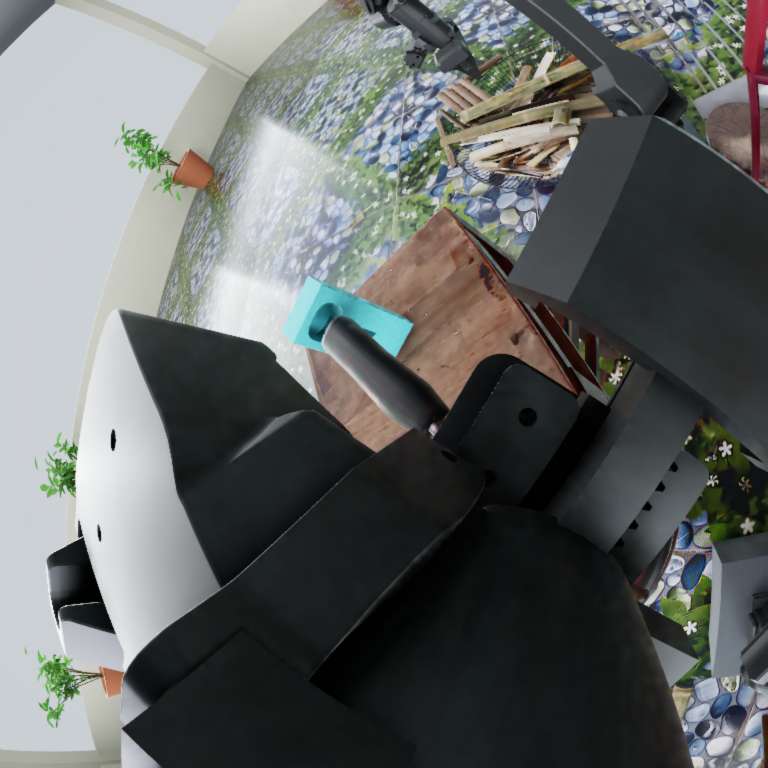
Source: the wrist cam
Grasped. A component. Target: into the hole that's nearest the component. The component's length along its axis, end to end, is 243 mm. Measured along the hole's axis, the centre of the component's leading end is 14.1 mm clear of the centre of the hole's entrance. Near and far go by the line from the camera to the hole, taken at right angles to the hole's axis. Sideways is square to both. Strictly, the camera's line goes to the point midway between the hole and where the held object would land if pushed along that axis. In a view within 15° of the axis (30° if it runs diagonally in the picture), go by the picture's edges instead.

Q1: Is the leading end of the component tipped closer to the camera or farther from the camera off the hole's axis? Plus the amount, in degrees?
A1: 8° farther
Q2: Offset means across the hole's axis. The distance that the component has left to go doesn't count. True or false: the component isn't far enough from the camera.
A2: False
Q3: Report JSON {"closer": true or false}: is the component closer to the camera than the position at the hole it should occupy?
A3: {"closer": false}
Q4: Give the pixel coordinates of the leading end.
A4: [337, 333]
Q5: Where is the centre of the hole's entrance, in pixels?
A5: [325, 323]
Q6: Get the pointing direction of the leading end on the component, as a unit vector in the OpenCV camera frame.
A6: [-0.46, -0.45, 0.77]
